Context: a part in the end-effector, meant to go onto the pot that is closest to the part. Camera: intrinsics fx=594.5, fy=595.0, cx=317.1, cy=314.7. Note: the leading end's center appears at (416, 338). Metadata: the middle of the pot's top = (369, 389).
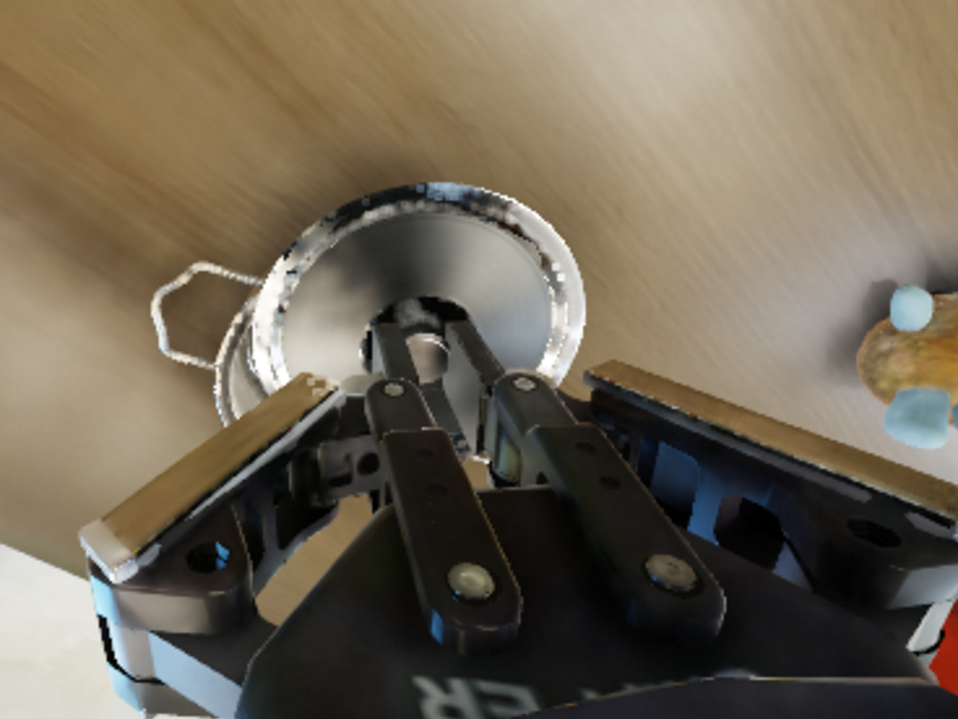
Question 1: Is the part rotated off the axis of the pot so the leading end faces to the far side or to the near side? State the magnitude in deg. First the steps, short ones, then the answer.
If it were straight, the part would be seen about 35° from end-on
It's seen about 35° from end-on
Its rear end leans 35 - 35 = 0°
Answer: 0°
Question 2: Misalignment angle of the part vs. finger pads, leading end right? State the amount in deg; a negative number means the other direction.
0
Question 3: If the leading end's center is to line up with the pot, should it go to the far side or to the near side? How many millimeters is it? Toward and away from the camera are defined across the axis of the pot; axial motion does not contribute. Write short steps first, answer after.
Leading end at (416, 338), pot at (369, 389)
Gap along the axis ≈ 4.2 mm
Pushed straight on, it lands at (413, 331)
Its miss has a component of 44.8 px to the near side
Scale that way ≈ 2.56 px/mm
Offset = 44.8 / 2.56 = 17.5 mm
Answer: 17.5 mm to the far side
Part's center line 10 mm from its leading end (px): (422, 358)
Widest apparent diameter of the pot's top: 312 px
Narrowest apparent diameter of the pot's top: 246 px
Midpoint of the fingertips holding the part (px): (419, 353)
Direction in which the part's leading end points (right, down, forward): [-0.03, -0.52, 0.85]
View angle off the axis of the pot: 39°
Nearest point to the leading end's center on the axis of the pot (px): (370, 397)
